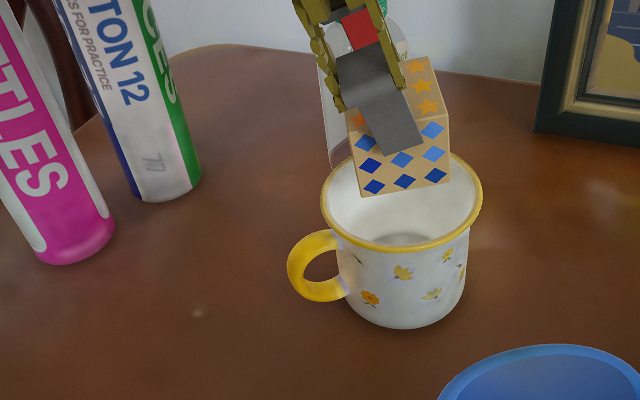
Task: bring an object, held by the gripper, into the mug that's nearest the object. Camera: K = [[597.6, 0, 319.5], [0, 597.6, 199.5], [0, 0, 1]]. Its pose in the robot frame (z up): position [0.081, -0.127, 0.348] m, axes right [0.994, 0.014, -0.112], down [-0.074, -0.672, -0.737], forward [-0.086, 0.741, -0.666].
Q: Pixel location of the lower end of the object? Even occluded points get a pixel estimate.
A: [398, 159]

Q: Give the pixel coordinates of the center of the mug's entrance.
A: [399, 190]

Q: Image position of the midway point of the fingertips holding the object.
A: [394, 110]

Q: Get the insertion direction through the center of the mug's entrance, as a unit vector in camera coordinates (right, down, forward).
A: [0.11, 0.74, 0.67]

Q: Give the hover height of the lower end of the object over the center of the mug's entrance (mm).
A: 14 mm

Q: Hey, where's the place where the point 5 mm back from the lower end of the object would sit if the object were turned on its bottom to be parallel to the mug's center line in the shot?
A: [398, 153]

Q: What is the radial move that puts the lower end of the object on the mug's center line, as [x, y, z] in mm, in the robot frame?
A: [-0.8, -14.1, 0.0]

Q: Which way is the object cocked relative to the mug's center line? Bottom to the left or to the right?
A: right

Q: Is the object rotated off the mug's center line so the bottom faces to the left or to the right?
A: right

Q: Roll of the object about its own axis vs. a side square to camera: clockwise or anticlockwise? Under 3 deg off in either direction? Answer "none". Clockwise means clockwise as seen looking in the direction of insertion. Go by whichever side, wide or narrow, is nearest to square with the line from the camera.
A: anticlockwise

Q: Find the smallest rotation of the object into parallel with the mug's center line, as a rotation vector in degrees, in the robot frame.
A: [-7, 4, 0]

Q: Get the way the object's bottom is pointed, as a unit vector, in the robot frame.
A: [0.08, 0.12, -0.99]

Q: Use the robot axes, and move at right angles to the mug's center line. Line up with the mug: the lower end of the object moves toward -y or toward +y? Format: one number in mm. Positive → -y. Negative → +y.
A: 14

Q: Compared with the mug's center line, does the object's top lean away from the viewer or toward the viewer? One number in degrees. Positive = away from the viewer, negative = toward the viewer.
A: -7

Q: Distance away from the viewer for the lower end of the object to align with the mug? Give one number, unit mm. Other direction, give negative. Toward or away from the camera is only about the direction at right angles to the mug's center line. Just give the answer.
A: -14

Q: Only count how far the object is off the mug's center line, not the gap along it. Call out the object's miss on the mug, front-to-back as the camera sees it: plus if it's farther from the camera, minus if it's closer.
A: +14 mm
